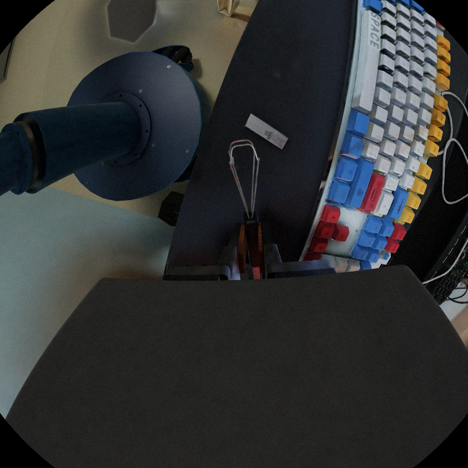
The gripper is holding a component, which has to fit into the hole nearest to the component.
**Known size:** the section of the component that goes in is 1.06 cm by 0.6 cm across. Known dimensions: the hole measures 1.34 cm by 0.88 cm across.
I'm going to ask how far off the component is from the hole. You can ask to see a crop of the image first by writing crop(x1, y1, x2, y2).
crop(230, 230, 330, 330)
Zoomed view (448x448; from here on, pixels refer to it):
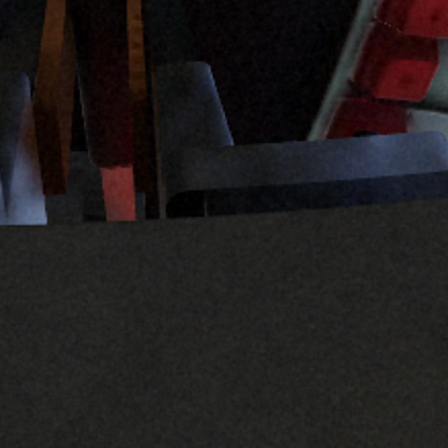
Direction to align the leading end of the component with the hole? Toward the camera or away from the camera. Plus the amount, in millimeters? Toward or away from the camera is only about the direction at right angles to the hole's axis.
Away, 1 mm
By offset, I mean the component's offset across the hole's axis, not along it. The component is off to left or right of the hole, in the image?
Right
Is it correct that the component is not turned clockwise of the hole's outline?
Yes
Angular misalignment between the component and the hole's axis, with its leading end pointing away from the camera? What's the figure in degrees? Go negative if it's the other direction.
4
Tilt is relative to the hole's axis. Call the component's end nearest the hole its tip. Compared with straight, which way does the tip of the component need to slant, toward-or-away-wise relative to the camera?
Toward the camera
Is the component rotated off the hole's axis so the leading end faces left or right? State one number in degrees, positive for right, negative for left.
12
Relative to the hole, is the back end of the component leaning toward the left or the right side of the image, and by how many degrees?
Toward the left side, 12 degrees
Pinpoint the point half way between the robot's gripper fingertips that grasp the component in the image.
[100, 12]
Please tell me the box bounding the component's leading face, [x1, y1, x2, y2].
[103, 193, 136, 238]
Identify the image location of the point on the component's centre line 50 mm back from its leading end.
[105, 69]
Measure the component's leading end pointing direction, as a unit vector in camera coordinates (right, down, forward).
[0.14, 0.68, 0.72]
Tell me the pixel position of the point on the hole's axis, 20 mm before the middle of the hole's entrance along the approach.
[117, 163]
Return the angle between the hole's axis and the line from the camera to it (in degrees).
33°
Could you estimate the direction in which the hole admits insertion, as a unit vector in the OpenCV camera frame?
[-0.07, 0.69, 0.72]
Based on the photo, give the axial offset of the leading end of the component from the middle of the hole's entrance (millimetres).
2 mm
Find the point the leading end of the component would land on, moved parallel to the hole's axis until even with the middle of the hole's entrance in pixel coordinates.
[118, 221]
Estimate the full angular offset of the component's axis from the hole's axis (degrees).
12°
